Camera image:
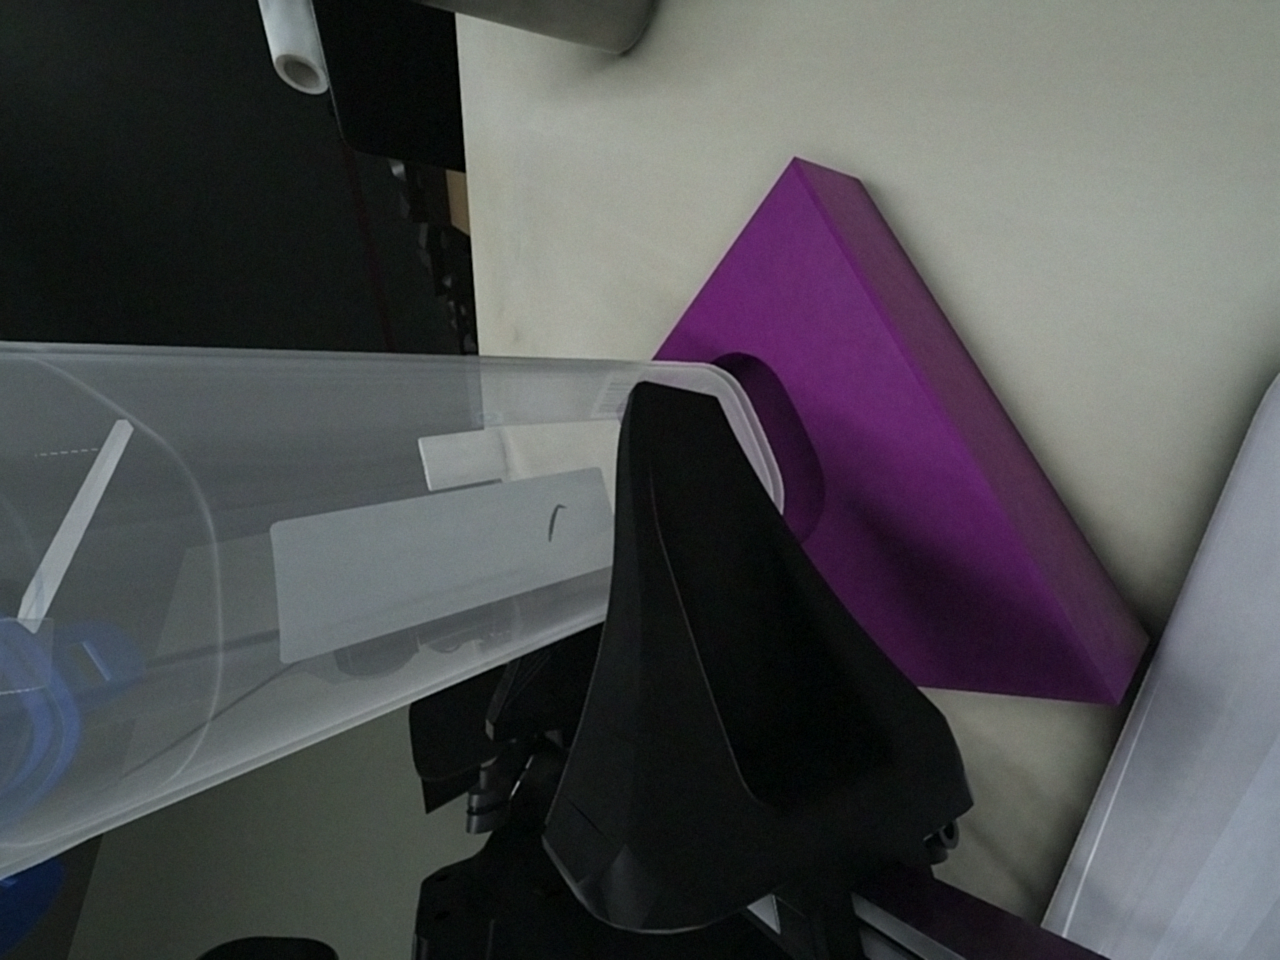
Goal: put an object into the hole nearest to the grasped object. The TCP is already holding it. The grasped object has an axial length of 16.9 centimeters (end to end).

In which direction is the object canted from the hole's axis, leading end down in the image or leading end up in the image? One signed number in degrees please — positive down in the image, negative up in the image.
+2
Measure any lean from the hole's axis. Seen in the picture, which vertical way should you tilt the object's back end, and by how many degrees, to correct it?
Down, 2°
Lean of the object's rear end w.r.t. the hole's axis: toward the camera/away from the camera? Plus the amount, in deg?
away, 1°
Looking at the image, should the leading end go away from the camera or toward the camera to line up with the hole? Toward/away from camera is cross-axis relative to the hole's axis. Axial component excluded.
toward
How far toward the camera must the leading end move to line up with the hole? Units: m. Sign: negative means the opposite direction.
+0.0042
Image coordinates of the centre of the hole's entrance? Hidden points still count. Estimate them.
[726, 464]
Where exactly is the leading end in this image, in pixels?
[706, 471]
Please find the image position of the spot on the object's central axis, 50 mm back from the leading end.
[559, 499]
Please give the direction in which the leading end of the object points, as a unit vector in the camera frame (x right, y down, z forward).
[0.86, -0.16, 0.49]
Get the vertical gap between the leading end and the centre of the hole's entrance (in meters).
0.0055 m
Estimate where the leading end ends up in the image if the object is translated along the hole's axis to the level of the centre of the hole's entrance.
[718, 468]
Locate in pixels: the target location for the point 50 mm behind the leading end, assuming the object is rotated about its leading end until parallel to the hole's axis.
[561, 505]
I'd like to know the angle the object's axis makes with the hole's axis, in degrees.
2°
